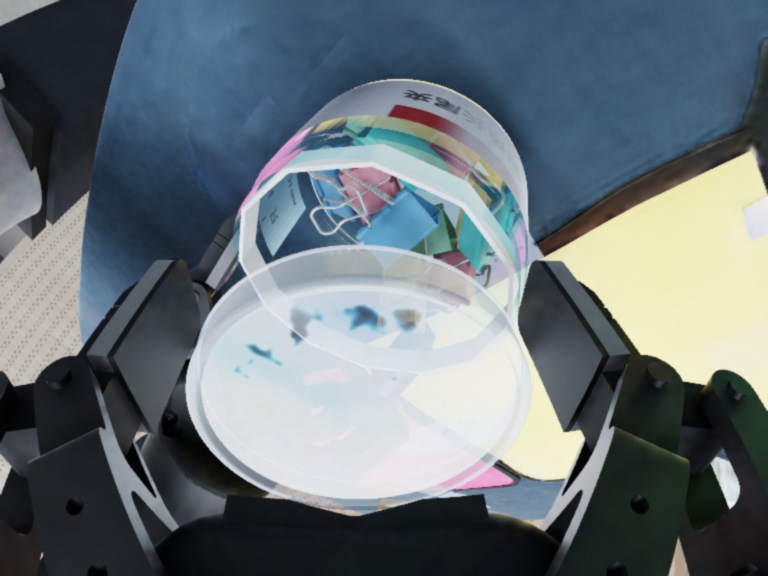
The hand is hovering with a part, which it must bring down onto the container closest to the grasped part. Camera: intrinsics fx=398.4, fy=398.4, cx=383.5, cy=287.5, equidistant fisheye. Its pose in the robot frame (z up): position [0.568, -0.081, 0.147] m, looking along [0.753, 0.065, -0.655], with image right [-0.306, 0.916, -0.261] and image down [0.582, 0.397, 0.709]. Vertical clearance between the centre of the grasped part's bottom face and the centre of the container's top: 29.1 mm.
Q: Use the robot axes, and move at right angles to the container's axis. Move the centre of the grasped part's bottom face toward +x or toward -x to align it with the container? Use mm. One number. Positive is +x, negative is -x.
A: -13.5
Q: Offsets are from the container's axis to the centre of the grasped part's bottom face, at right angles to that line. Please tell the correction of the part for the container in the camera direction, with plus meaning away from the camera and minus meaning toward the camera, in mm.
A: -14.3 mm
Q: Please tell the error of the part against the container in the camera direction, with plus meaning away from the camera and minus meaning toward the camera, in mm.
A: +14.3 mm
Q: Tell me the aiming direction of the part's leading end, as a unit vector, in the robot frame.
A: [0.36, -0.19, -0.91]
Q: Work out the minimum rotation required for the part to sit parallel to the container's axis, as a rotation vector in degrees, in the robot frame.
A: [11, 21, 0]
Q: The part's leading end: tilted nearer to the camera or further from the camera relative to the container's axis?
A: Further
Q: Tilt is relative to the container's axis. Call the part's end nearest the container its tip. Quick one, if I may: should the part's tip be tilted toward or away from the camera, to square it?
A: Toward
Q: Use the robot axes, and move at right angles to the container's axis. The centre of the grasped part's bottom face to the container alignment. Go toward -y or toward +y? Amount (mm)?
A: -y, 10.1 mm
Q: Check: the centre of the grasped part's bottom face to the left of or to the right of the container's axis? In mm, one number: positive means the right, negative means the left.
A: 8.9
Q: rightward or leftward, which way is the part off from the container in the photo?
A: rightward
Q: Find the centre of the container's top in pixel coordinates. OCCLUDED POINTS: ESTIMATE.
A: (367,291)
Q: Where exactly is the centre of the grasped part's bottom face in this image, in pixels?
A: (358,397)
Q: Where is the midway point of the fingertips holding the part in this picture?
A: (358,278)
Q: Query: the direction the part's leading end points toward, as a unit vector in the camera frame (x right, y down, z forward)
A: [-0.05, -0.52, 0.86]
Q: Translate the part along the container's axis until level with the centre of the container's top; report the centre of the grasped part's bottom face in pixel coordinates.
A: (383,325)
